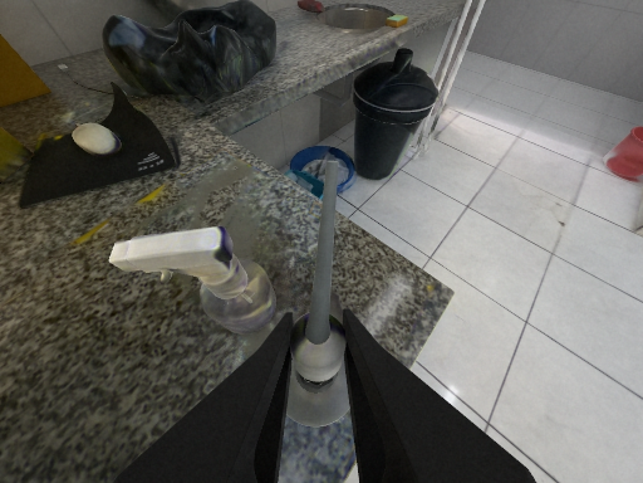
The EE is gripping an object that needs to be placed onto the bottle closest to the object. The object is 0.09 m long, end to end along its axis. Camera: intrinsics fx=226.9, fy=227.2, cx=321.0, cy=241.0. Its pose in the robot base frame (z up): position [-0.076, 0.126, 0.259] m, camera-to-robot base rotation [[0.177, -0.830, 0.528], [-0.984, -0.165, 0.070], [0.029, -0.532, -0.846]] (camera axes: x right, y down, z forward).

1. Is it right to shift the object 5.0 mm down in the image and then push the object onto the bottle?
No. Tilt the object's rear end 14.1 degrees down in the image, pivoting on its leading end. Then make that move, and guide it straight on.

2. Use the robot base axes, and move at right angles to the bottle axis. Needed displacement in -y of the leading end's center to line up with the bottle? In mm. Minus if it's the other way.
0.5

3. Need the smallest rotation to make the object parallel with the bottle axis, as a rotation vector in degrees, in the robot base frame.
[3, -14, 0]

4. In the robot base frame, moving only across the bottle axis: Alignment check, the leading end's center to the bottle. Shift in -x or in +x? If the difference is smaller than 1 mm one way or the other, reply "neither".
-x

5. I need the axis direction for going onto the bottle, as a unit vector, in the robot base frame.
[0.00, 0.00, -1.00]
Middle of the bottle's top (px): x=316, y=365
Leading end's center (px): x=317, y=352
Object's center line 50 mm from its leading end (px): x=318, y=296
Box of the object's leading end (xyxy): [292, 328, 343, 381]
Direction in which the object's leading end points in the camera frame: [-0.01, 0.72, 0.69]

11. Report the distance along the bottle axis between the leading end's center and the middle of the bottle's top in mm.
Unclear when looking along the axis: probably 0 to 9 mm. A look from the side would settle it.
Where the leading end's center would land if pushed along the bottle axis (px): x=317, y=353
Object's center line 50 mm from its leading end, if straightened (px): x=320, y=333
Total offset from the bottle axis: 5.0 mm
